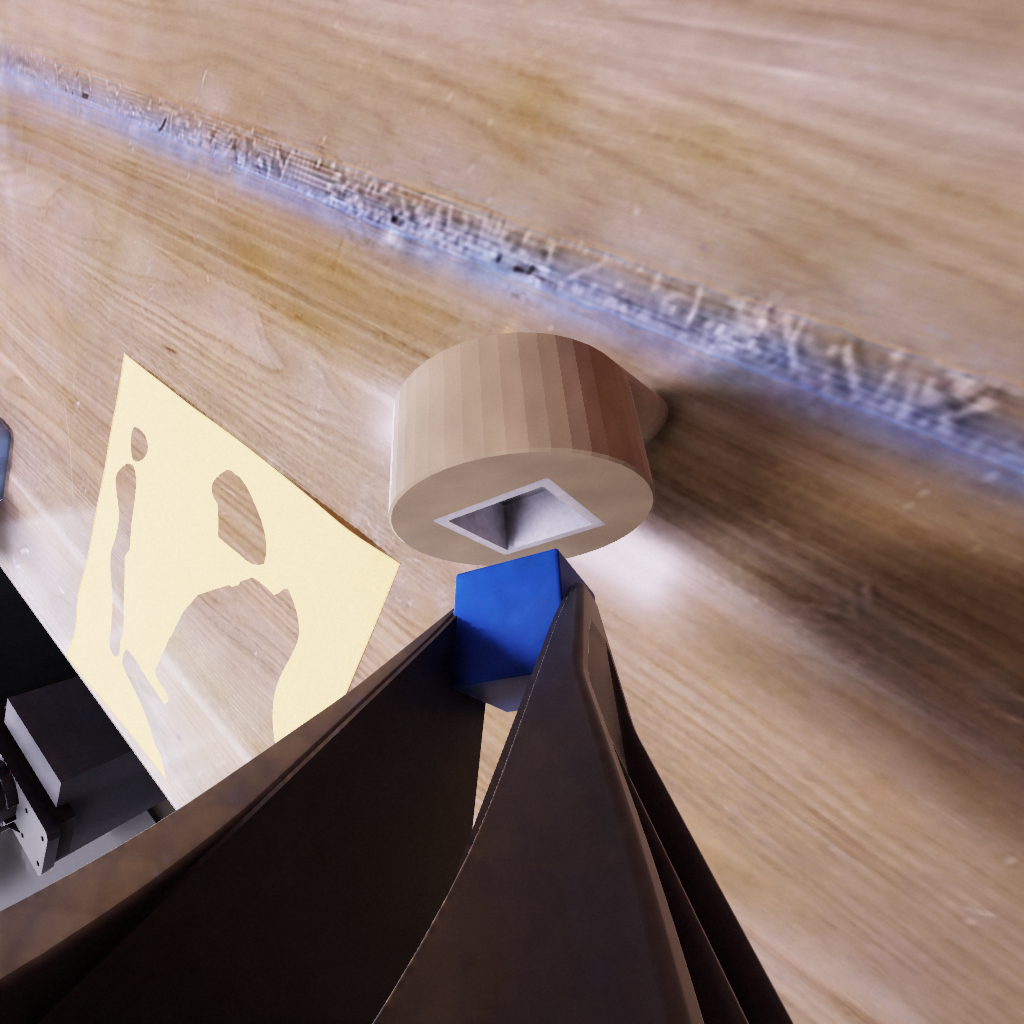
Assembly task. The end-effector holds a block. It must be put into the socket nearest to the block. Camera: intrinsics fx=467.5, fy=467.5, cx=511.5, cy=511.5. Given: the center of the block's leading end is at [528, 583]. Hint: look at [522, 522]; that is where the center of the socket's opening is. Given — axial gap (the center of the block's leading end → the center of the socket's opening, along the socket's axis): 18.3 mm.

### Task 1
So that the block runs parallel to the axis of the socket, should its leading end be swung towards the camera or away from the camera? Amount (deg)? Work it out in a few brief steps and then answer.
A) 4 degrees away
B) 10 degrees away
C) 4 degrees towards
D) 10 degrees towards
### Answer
Leading end at [528, 583]
20 mm back along its center line: [531, 668]
If it were straight, that would be at [536, 671]
The difference has a component of 2.1 px towards the camera
At about 0.59 px/mm, that's 2.1 / 0.59 = 3.6 mm
Its rear end leans asin(3.6 / 20) = 10° that way, so its leading end points away from the camera
Final answer: D

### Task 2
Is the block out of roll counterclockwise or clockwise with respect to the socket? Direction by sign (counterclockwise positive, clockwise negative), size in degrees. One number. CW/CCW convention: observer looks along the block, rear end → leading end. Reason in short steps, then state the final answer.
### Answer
Across its leading end, its midline runs from [482, 595] to [577, 571]
Matched to the socket, that would run from [485, 597] to [575, 569]
So it's rolled about 7° clockwise
Final answer: -7

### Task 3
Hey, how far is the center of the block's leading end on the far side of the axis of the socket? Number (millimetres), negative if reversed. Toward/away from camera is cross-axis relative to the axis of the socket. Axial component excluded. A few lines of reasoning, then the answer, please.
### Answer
Leading end at [528, 583], socket at [522, 522]
Gap along the axis ≈ 18.3 mm
Pushed straight in, it lands at [521, 514]
Its miss has a component of 8.0 px towards the camera
Scale that way ≈ 1.61 px/mm
Offset = 8.0 / 1.61 = 5.0 mm
Final answer: -5.0

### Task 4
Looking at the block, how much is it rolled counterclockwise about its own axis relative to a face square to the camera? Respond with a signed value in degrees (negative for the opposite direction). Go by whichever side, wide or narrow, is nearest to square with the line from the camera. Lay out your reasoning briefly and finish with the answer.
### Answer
Across its leading end, its midline runs from [482, 595] to [577, 571]
Square to the camera, that would run from [475, 585] to [580, 582]
So it's rolled about 24° counterclockwise
Final answer: 24
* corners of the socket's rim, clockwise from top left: [447, 520], [542, 486], [592, 524], [507, 550]
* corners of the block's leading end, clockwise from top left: [454, 573], [557, 546], [595, 593], [505, 613]
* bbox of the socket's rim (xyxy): [447, 486, 592, 550]
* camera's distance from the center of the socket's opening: 12.4 cm
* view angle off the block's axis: 63 degrees
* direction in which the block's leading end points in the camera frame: [-0.02, -0.81, 0.59]
